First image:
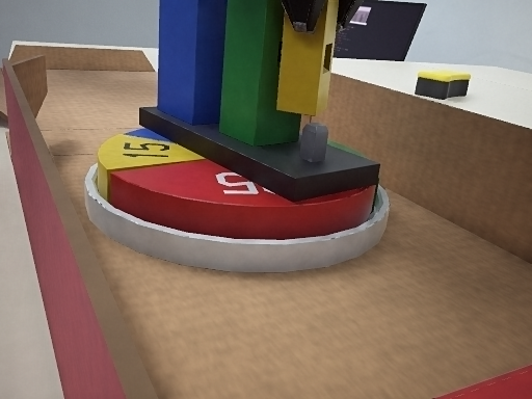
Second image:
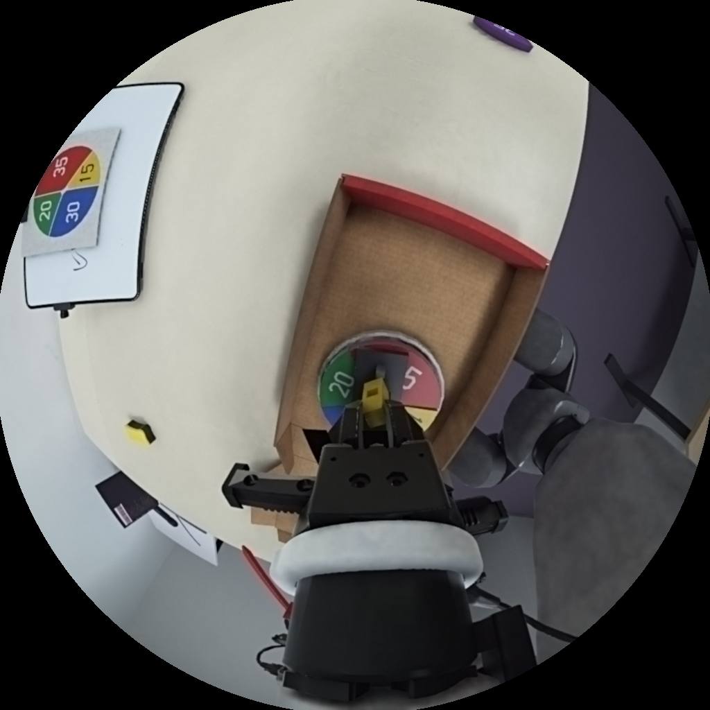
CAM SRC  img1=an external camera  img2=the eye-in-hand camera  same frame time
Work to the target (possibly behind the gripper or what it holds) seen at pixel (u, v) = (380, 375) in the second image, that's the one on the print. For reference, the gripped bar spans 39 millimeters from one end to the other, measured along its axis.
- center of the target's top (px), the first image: [316, 124]
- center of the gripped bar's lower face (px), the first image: [302, 109]
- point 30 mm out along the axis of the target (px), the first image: [328, 30]
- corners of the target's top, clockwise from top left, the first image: [304, 122], [316, 121], [328, 125], [316, 126]
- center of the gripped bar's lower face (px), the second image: [376, 388]
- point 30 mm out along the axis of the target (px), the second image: [379, 396]
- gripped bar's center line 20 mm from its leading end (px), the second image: [376, 402]
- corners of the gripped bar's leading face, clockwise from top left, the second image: [364, 383], [381, 377], [388, 392], [371, 398]
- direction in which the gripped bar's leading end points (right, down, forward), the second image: [0.09, -0.35, 0.93]
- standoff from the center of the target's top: 3 mm
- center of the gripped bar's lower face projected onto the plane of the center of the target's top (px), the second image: [376, 386]
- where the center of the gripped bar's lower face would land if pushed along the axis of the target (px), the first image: [301, 117]

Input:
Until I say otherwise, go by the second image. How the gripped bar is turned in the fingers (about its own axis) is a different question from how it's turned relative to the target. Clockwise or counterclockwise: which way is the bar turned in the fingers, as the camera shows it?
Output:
counterclockwise

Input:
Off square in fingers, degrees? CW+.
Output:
-20°

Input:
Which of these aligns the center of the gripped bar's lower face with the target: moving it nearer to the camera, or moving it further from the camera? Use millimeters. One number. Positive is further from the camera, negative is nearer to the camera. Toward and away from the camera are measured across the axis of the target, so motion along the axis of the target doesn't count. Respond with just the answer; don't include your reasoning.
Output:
-9

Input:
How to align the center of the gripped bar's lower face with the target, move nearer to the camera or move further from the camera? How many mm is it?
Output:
9 mm nearer

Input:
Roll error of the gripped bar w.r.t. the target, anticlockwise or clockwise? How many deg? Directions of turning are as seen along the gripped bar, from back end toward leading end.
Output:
30° anticlockwise

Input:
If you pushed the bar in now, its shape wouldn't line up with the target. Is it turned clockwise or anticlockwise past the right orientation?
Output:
It's turned anticlockwise past it.

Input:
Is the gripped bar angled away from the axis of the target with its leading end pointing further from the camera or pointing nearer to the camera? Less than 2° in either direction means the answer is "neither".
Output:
neither

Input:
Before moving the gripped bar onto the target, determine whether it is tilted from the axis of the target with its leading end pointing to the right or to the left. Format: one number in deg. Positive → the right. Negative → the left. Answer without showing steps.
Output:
-2

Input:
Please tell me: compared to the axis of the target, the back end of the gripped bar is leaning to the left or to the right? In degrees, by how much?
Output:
2° right
